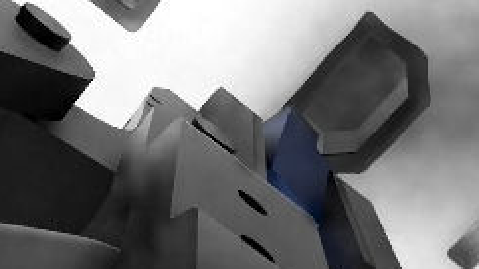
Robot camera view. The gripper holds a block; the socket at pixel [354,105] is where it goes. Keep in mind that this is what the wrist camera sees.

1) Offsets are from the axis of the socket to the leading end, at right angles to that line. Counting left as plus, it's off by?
11 mm
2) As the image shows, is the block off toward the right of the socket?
No
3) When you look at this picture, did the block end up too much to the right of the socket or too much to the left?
left
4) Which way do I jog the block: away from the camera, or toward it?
toward
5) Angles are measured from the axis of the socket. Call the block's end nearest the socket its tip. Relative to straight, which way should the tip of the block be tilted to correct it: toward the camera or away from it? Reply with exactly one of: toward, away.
away
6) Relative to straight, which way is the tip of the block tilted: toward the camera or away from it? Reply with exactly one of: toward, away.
toward
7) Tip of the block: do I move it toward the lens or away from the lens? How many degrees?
Away from the lens, 7°
